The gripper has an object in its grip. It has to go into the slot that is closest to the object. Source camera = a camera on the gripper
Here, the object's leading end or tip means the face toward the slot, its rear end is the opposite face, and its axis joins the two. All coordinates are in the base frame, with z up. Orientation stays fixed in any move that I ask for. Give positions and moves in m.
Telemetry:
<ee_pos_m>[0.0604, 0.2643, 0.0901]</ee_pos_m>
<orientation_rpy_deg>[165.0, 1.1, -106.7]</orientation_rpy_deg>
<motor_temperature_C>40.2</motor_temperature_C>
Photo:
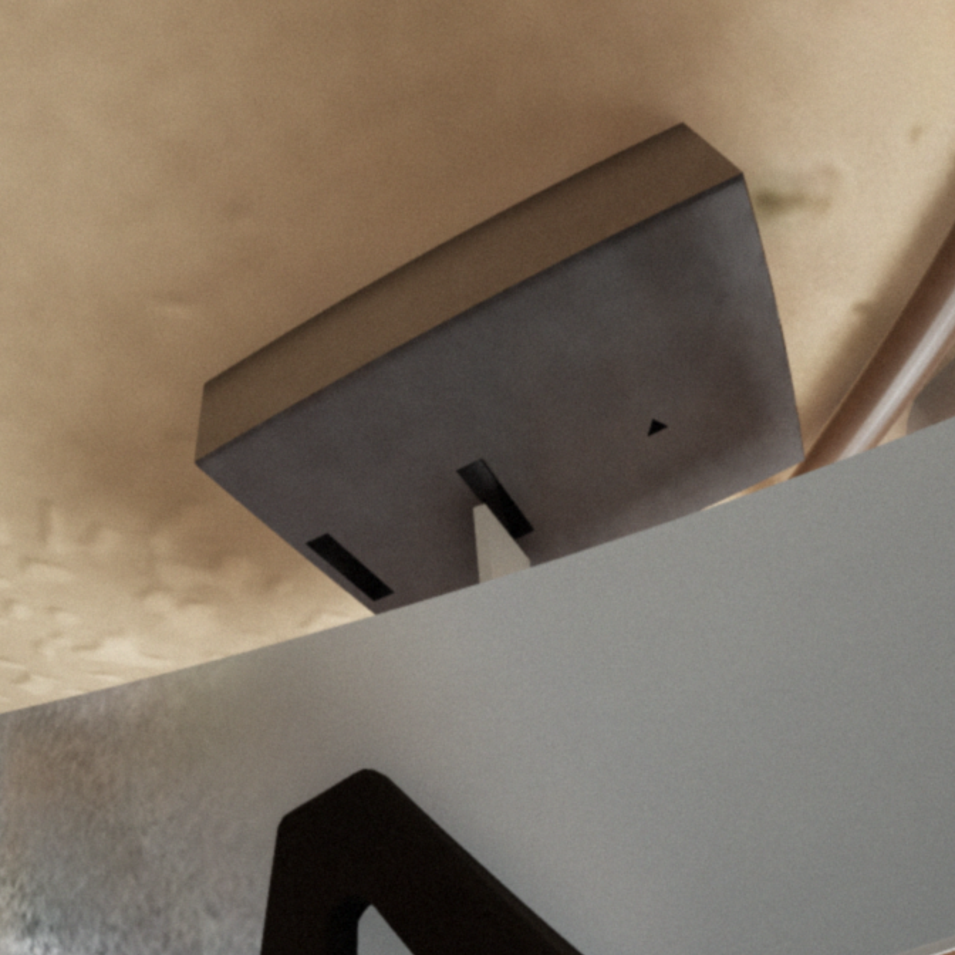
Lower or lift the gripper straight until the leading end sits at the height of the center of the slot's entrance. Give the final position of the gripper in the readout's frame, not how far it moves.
[0.0604, 0.2643, 0.0884]
